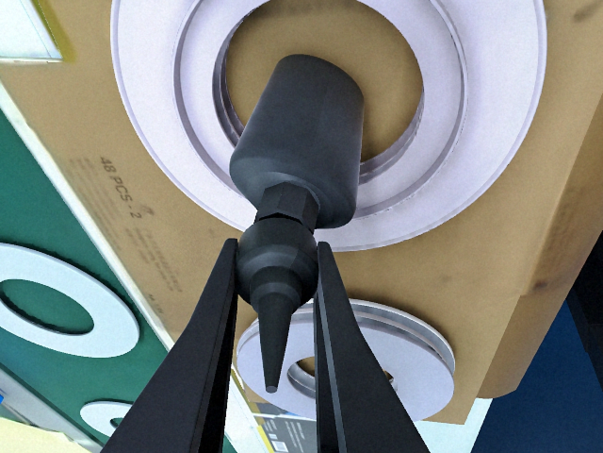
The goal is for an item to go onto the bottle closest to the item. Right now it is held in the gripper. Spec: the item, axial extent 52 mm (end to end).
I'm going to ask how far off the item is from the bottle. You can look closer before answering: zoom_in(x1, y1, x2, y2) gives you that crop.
zoom_in(40, 113, 380, 453)
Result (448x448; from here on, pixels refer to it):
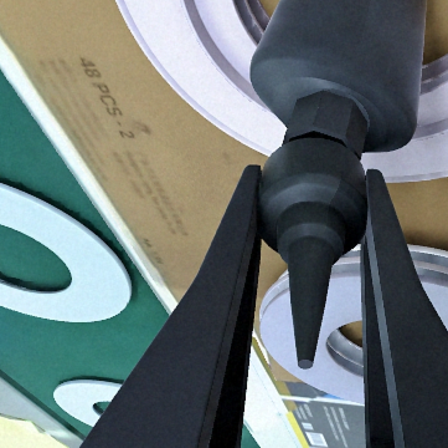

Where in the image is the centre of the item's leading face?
(313, 181)

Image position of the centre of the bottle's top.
(319, 157)

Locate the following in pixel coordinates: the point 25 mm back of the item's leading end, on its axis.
(310, 251)

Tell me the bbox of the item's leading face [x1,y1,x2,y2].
[261, 136, 365, 221]

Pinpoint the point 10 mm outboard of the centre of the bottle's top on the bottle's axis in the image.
(311, 187)

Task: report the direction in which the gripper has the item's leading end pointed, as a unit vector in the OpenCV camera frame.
[-0.02, -0.54, 0.84]

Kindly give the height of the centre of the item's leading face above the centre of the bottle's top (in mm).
4.2

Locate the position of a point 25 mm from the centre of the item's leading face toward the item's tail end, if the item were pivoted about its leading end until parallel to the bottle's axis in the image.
(291, 266)

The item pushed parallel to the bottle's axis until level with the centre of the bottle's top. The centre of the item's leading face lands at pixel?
(316, 169)

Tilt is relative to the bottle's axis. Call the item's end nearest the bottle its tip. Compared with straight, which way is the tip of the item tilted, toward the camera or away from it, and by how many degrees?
Away from the camera, 14°

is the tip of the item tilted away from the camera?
yes

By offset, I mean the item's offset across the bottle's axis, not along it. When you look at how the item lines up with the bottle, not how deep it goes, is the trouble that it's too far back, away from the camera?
Yes

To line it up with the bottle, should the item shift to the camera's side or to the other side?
the camera's side

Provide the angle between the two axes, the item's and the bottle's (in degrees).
15
